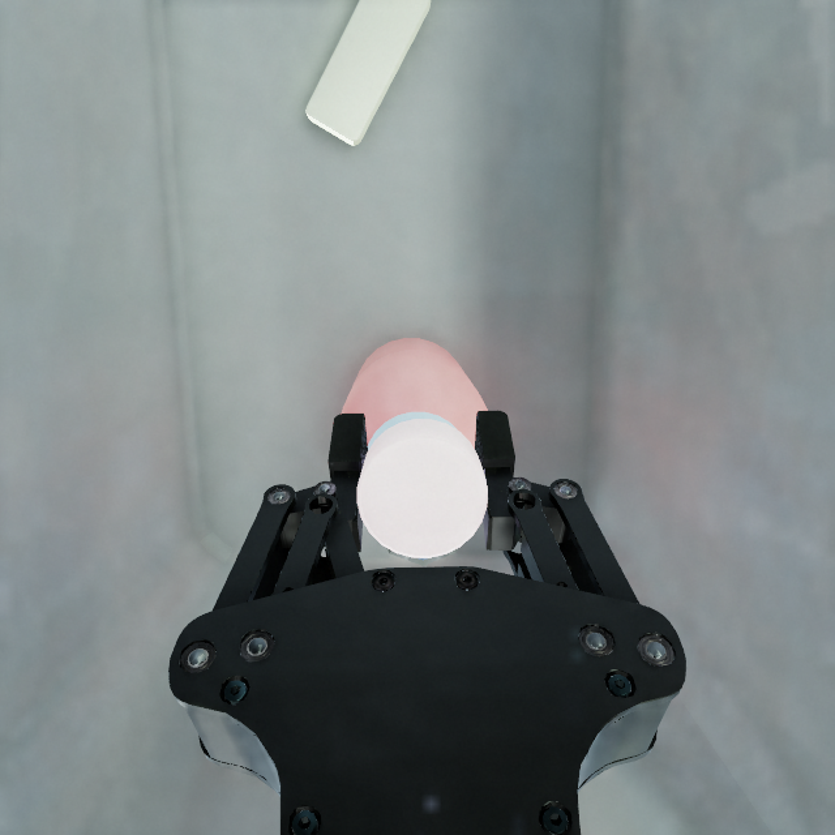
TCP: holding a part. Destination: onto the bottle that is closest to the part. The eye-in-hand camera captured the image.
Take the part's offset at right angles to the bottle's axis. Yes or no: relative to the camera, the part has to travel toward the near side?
No
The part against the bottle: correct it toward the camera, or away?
away
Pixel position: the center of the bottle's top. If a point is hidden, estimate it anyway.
(422, 521)
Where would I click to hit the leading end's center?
(421, 477)
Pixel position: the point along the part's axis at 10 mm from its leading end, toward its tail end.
(422, 489)
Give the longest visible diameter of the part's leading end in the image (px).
120
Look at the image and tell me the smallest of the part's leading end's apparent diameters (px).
114
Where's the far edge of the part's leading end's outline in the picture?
(427, 533)
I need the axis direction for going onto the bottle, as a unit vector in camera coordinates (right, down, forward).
[-0.03, -0.20, 0.98]
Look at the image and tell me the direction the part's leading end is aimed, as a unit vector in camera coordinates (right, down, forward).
[0.00, -0.20, 0.98]
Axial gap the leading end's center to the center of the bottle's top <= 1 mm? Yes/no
No
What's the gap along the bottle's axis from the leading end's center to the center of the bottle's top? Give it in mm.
3 mm
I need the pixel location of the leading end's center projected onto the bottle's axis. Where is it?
(423, 525)
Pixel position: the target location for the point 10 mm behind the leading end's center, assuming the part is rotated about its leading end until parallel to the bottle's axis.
(423, 489)
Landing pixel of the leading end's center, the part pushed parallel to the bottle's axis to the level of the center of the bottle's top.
(421, 473)
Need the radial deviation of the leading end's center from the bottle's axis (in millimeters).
13
